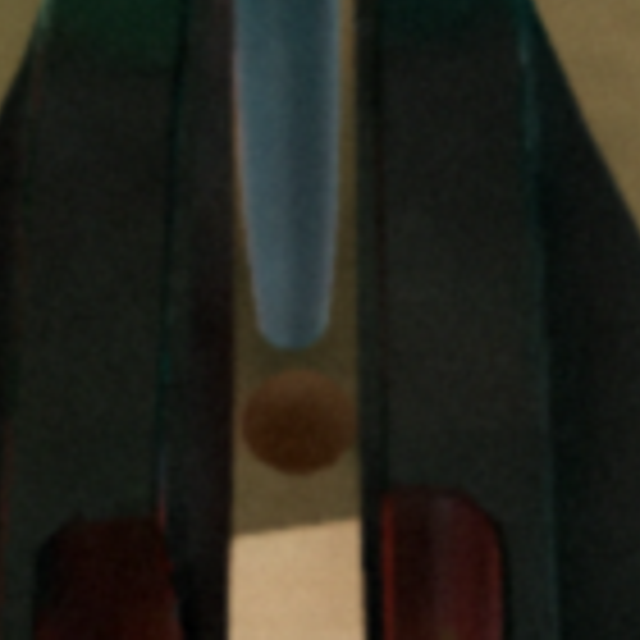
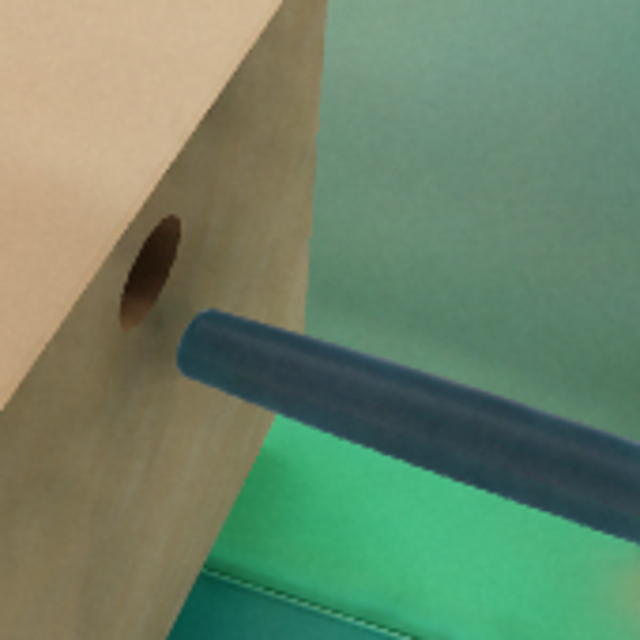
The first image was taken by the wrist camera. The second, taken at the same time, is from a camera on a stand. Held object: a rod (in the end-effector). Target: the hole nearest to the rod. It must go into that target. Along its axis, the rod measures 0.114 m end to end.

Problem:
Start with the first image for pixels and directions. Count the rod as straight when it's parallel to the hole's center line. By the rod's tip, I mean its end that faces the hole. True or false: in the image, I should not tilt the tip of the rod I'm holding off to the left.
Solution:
False
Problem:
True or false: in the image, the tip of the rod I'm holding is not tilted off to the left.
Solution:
True
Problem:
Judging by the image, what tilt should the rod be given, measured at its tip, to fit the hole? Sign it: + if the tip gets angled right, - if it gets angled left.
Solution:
-1.5°
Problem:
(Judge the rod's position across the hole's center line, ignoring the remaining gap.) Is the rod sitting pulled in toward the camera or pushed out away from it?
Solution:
Pushed out away from the camera, 6 mm.
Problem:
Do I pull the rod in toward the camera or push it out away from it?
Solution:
Pull it in toward the camera, 6 mm.
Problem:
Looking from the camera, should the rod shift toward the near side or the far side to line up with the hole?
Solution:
Near side
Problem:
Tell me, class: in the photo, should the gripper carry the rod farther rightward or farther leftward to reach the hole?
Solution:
It should carry it farther rightward.
